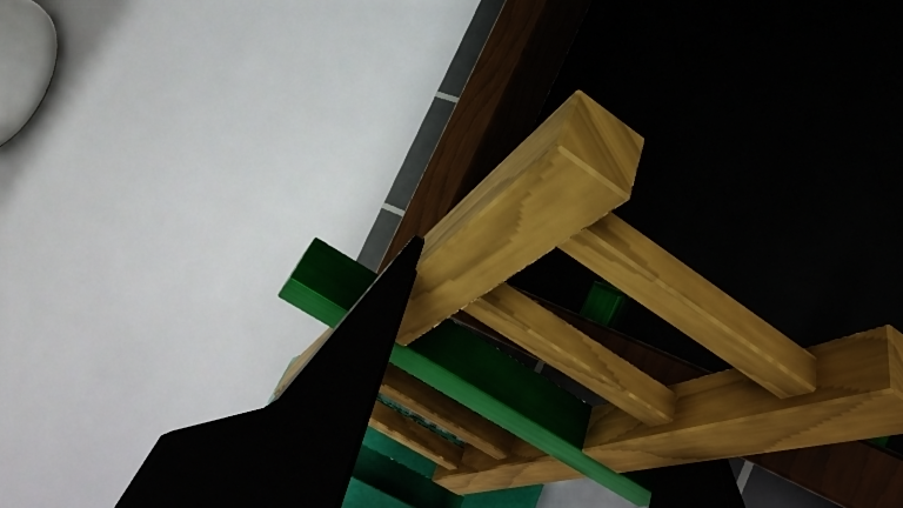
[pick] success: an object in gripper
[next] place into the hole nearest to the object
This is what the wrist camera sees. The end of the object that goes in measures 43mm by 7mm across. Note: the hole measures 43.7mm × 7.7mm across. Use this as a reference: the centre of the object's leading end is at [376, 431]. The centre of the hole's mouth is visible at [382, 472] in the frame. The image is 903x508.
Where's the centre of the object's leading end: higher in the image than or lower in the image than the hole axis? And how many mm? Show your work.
Leading end at [376, 431], hole at [382, 472]
Gap along the axis ≈ 25.4 mm
Pushed straight in, it lands at [351, 424]
Its miss has a component of 49.8 px up in the image
Scale that way ≈ 4.39 px/mm
Offset = 49.8 / 4.39 = 11.3 mm
=> higher, 11.3 mm
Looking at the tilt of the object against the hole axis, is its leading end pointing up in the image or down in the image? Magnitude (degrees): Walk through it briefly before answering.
Leading end at [376, 431]
50 mm back along its center line: [510, 375]
If it were straight, that would be at [471, 457]
The difference has a component of 80.2 px up in the image
At about 7.98 px/mm, that's 80.2 / 7.98 = 10.1 mm
Its rear end leans asin(10.1 / 50) = 12° that way, so its leading end points down in the image
=> down, 12 degrees
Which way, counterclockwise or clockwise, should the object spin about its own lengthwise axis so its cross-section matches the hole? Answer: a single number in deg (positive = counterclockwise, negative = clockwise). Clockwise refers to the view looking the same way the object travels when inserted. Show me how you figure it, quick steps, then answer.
Across its leading end, its midline runs from [282, 379] to [464, 479]
Matched to the hole, that would run from [280, 381] to [465, 477]
So it's rolled about 1° clockwise
=> 1
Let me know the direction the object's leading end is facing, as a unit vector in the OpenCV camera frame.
[-0.46, 0.38, 0.80]
